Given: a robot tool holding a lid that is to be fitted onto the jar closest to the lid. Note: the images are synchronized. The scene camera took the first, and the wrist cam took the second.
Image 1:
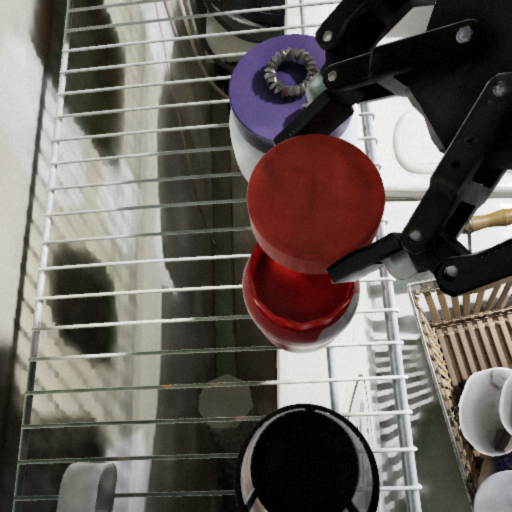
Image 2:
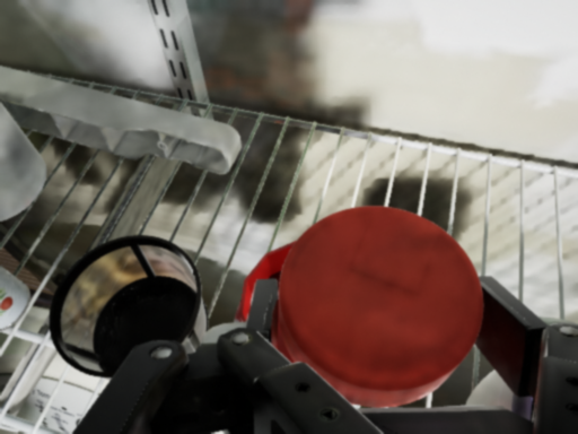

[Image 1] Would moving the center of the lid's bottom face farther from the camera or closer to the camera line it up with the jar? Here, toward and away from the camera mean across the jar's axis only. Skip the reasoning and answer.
Closer

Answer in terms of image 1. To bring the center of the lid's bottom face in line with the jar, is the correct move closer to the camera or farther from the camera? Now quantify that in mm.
24.7 mm closer

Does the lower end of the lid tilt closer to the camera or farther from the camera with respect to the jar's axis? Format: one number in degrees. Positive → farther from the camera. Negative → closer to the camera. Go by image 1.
0
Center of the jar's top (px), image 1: (301, 270)
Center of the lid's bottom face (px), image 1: (313, 212)
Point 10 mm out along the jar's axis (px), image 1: (301, 265)
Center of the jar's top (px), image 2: (310, 300)
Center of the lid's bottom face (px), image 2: (370, 312)
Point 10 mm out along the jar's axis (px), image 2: (310, 289)
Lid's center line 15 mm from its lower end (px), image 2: (376, 295)
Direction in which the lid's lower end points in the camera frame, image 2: [0.03, 0.55, 0.83]
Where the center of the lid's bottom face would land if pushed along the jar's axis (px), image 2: (365, 332)
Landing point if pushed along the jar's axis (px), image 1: (312, 227)
